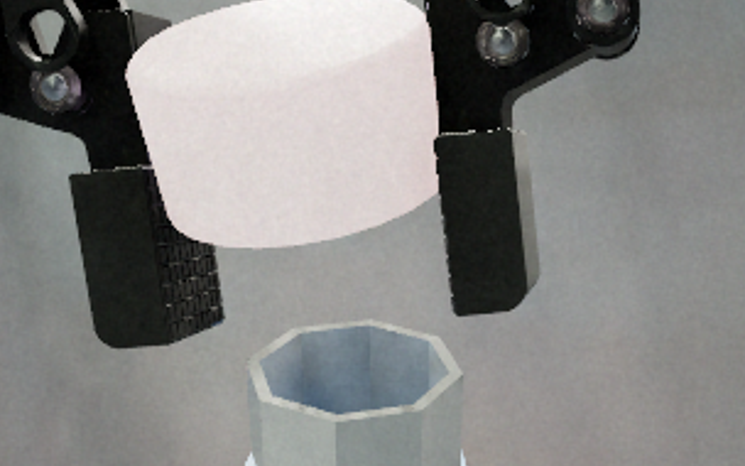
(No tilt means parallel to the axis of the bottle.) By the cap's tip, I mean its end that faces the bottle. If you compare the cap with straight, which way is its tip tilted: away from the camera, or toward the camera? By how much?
Away from the camera, 2 degrees
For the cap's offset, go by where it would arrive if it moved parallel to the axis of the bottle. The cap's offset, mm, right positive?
-4.0 mm
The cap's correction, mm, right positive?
4.0 mm
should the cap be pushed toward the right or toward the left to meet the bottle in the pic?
toward the right
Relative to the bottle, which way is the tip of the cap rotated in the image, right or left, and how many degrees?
Right, 10 degrees
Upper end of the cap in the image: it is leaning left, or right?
left
